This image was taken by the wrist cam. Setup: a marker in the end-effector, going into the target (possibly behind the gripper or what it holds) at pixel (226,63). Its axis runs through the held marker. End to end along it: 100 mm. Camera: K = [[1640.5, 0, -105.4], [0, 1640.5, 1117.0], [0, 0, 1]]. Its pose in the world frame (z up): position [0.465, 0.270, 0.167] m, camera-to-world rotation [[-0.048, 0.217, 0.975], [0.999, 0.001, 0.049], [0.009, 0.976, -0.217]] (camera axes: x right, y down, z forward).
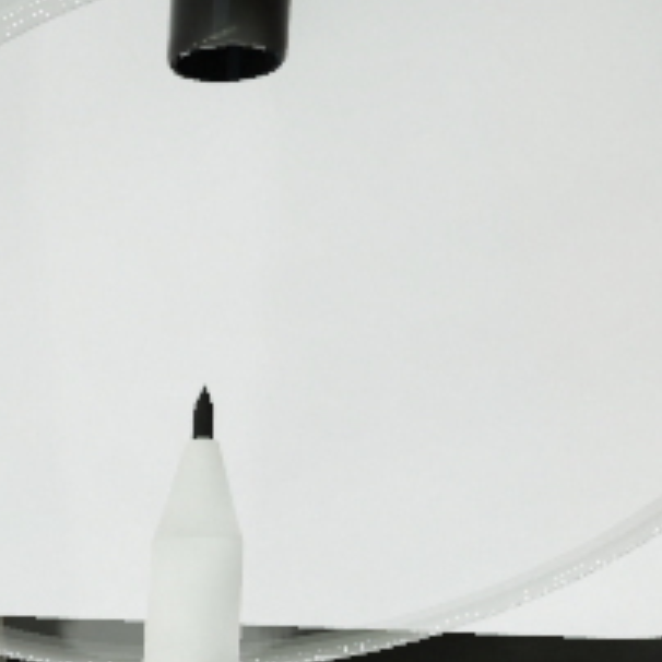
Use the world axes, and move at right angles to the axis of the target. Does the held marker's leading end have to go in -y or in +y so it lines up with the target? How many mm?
+y, 0.2 mm

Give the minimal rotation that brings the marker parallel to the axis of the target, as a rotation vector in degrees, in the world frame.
[-1, 5, 0]

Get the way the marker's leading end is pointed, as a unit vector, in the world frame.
[-0.41, 0.01, -0.91]

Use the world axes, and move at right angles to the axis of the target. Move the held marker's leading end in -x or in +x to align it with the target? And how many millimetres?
-x, 0.3 mm
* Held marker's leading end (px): [205, 382]
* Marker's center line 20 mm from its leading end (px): [193, 611]
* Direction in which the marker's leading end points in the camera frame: [0.02, -0.98, -0.20]
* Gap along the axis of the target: 25.4 mm
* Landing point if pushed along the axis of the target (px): [222, 64]
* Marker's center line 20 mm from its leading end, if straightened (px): [192, 612]
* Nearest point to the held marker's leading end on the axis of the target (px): [208, 382]
